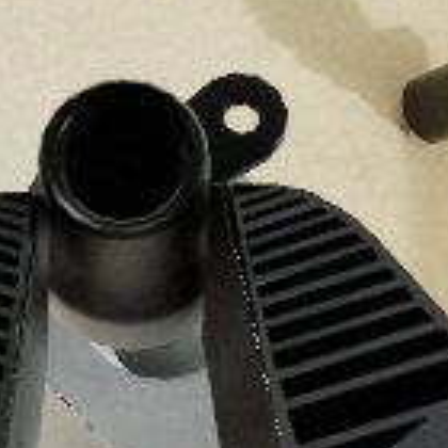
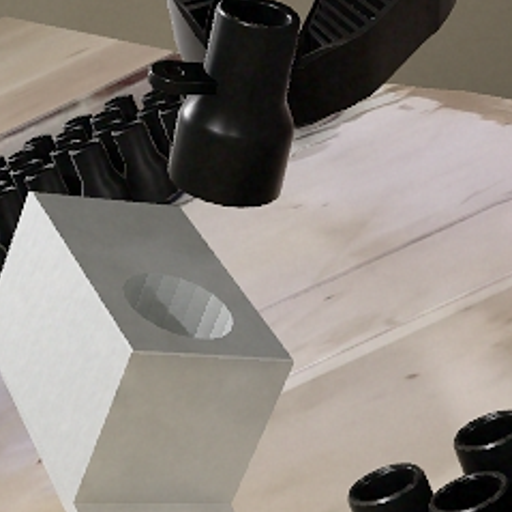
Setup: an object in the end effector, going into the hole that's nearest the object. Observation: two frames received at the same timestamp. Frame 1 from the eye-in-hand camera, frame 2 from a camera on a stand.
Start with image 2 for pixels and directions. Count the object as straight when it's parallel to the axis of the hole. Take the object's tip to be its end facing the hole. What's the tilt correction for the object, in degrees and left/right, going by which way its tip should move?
9° left
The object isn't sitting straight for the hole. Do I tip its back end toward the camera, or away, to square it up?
Away
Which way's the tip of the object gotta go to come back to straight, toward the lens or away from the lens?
Toward
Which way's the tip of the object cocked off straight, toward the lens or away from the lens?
Away
